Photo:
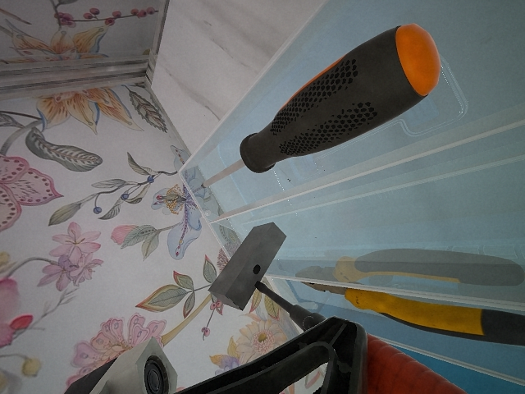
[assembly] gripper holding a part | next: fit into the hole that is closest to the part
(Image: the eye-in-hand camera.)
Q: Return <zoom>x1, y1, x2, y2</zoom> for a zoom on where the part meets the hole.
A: <zoom>200, 250, 300, 350</zoom>
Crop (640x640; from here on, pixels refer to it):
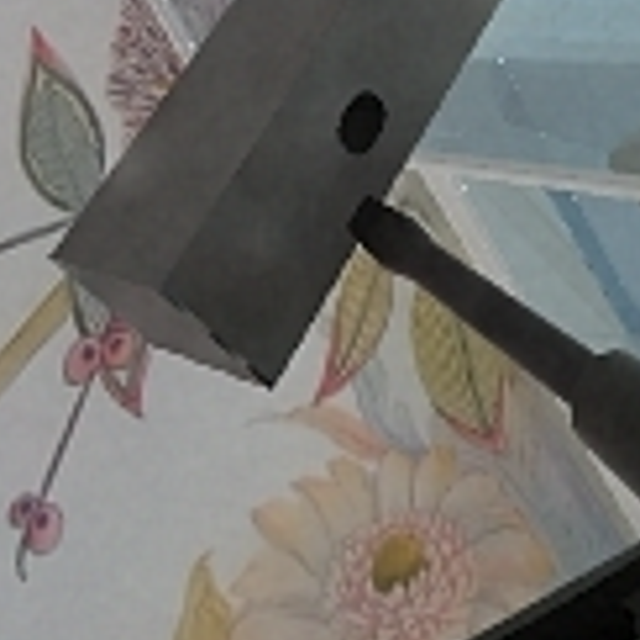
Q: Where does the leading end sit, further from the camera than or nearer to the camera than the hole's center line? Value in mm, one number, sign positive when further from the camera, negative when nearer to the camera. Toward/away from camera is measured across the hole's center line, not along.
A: -1
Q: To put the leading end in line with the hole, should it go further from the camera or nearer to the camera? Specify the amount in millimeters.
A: 1 mm further
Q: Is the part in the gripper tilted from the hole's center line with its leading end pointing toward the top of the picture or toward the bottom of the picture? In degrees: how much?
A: 12 degrees up
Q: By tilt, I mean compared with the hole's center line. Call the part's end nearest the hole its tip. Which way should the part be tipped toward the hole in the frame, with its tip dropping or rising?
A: dropping
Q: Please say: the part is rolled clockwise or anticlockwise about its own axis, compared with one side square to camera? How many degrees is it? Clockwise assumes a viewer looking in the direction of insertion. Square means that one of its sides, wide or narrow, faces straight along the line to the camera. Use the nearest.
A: Hard to tell from this view: probably between 12 degrees clockwise and 17 degrees anticlockwise. I'd look again from closer, or from another side.
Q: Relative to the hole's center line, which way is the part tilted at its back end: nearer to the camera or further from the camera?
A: Nearer
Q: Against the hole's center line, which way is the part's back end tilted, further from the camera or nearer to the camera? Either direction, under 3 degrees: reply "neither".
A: Nearer
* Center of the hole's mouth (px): [362, 122]
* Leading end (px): [357, 212]
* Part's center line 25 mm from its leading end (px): [464, 292]
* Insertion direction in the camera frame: [-0.55, 0.24, 0.80]
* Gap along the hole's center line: 2 mm
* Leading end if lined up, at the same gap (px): [371, 123]
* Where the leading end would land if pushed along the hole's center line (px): [347, 210]
